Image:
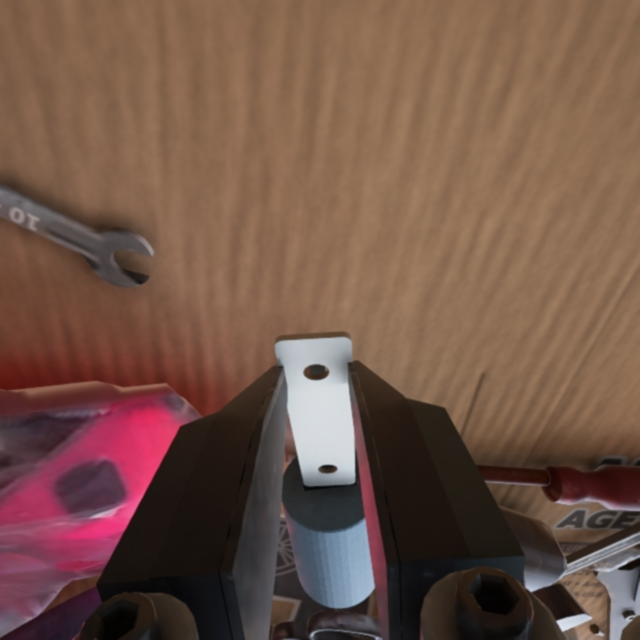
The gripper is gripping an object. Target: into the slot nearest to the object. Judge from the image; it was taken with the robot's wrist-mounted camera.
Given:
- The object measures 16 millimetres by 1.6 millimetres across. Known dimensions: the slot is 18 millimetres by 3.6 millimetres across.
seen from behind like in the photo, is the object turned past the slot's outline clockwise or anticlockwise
clockwise
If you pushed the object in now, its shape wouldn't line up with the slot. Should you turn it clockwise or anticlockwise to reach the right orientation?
Turn it anticlockwise.
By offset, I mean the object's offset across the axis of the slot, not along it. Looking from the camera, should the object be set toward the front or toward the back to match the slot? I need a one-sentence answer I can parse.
It should be set toward the back.
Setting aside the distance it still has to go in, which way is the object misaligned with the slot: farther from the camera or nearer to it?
Nearer
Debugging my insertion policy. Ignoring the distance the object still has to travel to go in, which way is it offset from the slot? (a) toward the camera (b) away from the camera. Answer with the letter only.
a
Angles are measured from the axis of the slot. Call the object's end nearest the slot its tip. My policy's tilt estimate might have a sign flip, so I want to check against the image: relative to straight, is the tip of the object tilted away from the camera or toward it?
The tip is tilted away from the camera.
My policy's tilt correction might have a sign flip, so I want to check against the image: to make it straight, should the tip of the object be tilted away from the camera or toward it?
The tip should be tilted toward the camera.
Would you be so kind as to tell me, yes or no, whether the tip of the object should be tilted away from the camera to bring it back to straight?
No
